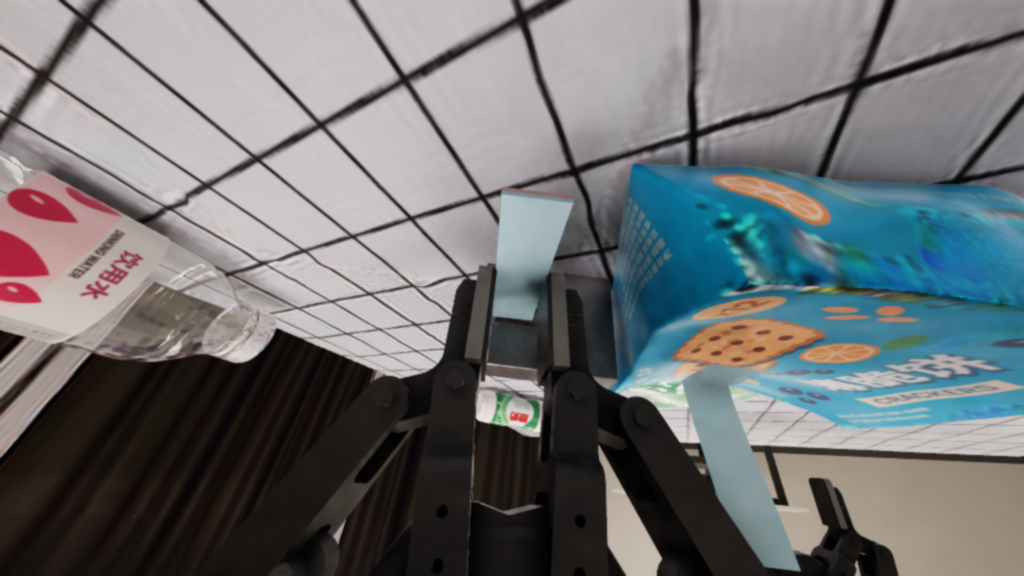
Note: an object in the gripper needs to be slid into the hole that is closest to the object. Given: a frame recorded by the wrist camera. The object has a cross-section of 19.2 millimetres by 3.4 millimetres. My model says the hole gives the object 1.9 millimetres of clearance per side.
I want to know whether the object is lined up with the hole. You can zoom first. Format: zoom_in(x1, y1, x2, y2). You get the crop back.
zoom_in(440, 200, 590, 350)
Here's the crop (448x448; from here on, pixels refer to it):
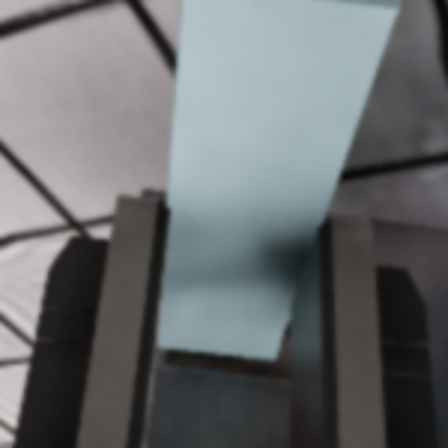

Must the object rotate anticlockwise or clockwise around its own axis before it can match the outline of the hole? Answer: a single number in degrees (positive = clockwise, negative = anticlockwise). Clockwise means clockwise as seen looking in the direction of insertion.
1

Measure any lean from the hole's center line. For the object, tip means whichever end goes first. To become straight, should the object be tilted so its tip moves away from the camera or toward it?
It should be tilted so its tip moves toward the camera.

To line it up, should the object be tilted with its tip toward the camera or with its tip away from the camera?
Tilt it 2° with its tip toward the camera.

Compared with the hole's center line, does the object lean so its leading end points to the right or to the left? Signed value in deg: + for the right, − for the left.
-1
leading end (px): (216, 344)
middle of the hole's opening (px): (236, 353)
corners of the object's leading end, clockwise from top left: (157, 327), (276, 341), (275, 360), (154, 347)
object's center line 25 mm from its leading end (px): (232, 267)
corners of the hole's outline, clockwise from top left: (167, 324), (308, 342), (306, 382), (162, 364)
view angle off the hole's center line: 27°
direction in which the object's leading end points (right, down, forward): [-0.09, 0.49, 0.87]
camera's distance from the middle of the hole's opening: 15.1 cm
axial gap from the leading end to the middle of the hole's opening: 2.1 mm
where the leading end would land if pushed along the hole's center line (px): (215, 350)
